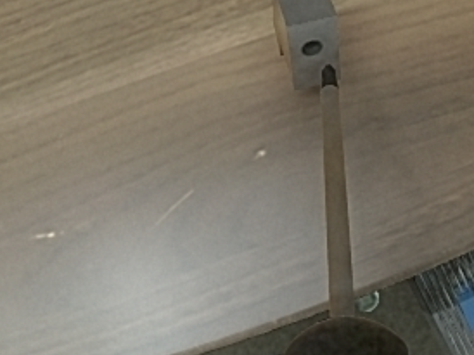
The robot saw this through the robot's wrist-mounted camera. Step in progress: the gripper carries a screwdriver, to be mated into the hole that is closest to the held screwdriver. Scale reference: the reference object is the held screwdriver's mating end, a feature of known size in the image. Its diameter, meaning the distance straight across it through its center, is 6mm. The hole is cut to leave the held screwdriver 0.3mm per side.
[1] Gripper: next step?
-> Swing the screwdriver's tail end 10° right and 13° farther from the camera, pivoting on its leading end. Shift the screwdriver 3.2 mm left and 8.3 mm closer to the camera. Then slide it straight in.
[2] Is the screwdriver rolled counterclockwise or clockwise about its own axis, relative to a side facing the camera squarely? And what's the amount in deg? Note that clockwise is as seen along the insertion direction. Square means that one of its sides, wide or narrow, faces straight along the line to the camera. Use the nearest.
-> Unclear from this view: somewhere between 9° clockwise and 24° counterclockwise. A closer look or another angle would help.
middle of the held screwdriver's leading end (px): [328, 65]
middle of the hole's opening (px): [311, 48]
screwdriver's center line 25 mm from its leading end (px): [331, 114]
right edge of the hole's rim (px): [321, 44]
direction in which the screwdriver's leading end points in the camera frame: [0.00, -0.57, 0.82]
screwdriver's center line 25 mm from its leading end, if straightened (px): [348, 122]
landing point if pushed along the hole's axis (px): [326, 60]
